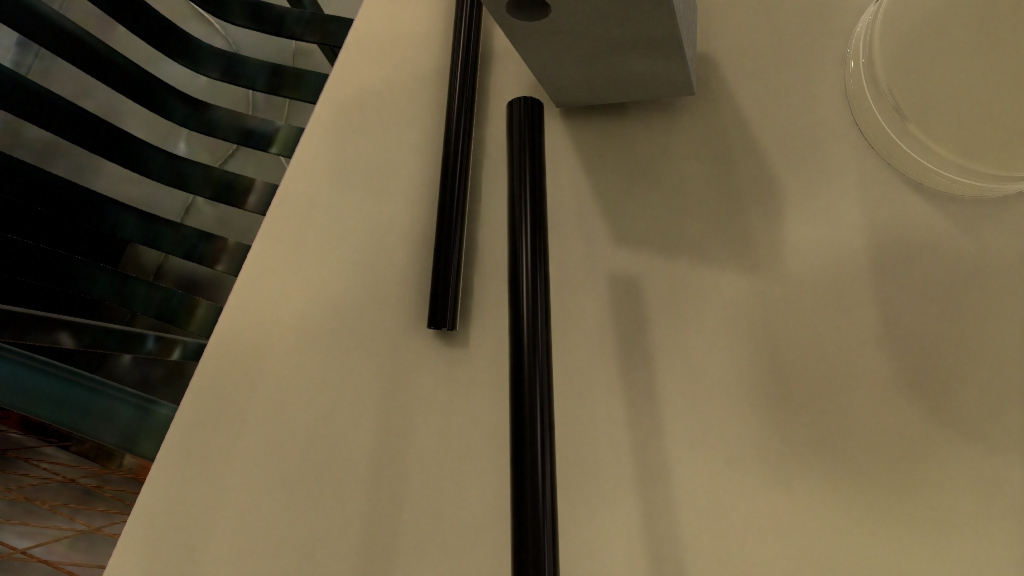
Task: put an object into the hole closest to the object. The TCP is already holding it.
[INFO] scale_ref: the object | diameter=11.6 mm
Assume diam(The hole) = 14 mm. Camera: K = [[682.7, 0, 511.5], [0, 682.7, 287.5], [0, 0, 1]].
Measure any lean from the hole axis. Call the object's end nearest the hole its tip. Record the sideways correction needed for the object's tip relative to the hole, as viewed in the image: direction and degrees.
Right, 4.2°

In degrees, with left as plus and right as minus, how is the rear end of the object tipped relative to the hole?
-4.2°

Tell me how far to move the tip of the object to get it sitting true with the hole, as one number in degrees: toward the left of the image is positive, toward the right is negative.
-4.2°

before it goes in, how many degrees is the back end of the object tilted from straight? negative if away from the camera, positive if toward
+11.7°

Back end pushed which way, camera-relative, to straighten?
Away from the camera.

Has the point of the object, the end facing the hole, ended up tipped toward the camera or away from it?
Away from it

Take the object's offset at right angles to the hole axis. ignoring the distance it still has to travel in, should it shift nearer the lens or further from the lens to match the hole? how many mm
nearer the lens, 6.4 mm

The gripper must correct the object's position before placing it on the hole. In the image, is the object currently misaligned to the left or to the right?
To the right
